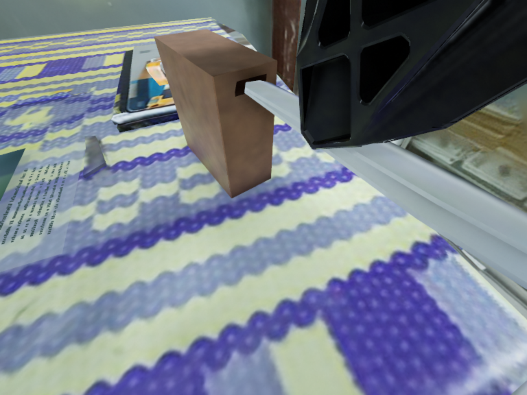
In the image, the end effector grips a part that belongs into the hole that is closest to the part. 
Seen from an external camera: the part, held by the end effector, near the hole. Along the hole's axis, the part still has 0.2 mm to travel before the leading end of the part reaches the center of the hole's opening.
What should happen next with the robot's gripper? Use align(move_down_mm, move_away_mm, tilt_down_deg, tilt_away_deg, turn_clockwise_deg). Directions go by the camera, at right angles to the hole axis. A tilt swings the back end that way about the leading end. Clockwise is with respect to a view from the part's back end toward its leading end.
align(0.5, -0.1, 0, 0, -5)

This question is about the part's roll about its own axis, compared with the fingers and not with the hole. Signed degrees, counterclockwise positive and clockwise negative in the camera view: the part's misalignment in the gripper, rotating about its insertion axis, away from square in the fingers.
-5.7°
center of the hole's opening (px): (251, 85)
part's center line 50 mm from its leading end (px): (376, 159)
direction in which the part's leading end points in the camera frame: [-0.59, -0.62, 0.52]
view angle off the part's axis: 38.9°
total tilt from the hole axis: 0.3°
